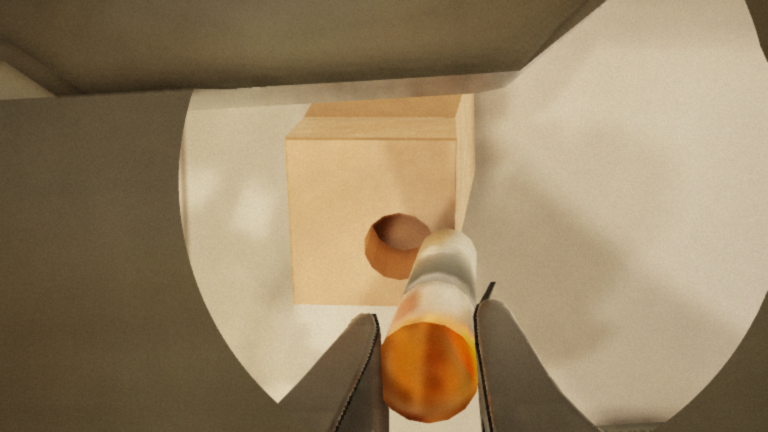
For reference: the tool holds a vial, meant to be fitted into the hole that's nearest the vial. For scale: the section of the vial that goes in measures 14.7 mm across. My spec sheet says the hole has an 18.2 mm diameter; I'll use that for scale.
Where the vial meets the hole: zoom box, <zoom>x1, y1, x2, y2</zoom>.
<zoom>300, 112, 620, 432</zoom>
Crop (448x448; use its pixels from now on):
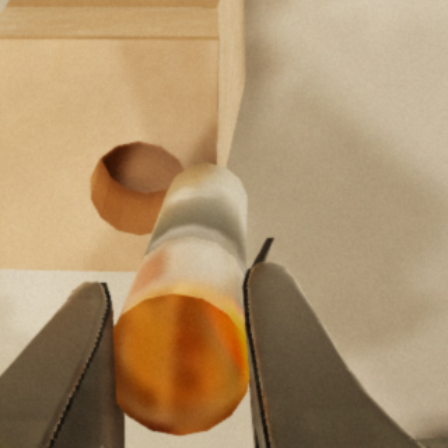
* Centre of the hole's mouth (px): (139, 189)
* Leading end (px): (206, 201)
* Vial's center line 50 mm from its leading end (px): (191, 283)
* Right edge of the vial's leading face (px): (247, 205)
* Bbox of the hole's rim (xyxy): [90, 141, 188, 235]
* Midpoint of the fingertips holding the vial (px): (183, 313)
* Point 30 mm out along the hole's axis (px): (128, 256)
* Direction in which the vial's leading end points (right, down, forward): [0.12, -0.17, 0.98]
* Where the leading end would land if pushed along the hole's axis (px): (206, 199)
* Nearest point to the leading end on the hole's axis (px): (139, 191)
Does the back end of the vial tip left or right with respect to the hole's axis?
Left
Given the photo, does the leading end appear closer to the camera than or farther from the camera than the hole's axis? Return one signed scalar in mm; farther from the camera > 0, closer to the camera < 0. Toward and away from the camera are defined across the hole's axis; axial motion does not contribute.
1.1
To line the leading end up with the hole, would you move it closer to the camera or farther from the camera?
Closer
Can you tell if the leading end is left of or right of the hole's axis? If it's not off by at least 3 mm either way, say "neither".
Right
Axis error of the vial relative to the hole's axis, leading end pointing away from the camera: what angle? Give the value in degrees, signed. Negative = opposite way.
8.1
